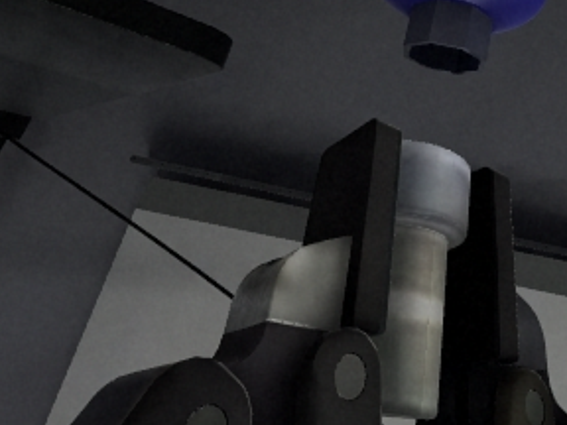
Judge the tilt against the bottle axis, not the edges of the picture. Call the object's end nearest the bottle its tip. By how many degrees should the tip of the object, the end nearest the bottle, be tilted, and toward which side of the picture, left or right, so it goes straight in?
5° to the right
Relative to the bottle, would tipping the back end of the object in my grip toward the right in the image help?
No
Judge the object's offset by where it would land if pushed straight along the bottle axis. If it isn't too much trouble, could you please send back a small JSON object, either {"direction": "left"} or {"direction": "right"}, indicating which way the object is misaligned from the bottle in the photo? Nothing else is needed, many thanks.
{"direction": "left"}
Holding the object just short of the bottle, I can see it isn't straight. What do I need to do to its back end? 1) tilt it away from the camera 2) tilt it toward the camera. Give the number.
1
